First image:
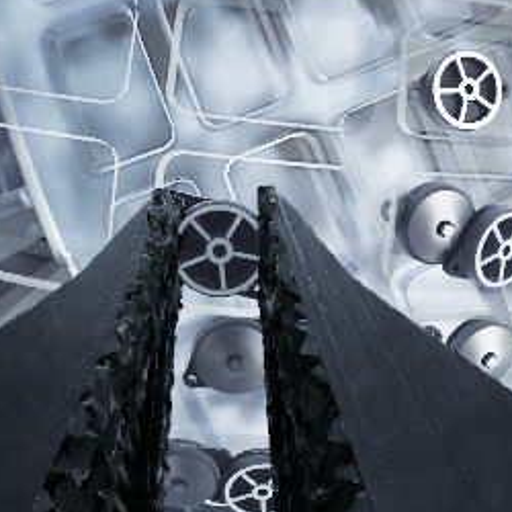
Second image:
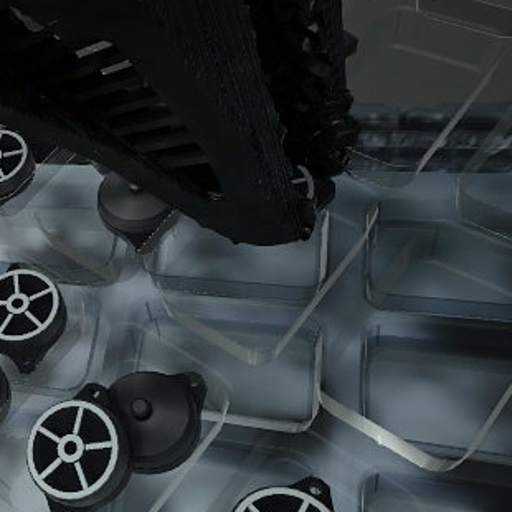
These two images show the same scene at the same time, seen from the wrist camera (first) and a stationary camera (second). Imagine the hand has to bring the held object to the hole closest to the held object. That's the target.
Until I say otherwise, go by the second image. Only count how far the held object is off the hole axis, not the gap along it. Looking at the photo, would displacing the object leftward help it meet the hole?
No
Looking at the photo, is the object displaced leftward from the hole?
Yes
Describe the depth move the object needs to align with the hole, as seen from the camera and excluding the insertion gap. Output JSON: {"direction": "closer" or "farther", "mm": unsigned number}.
{"direction": "closer", "mm": 8.3}
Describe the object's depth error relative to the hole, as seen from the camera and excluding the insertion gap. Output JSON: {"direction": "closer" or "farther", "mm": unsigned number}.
{"direction": "farther", "mm": 8.3}
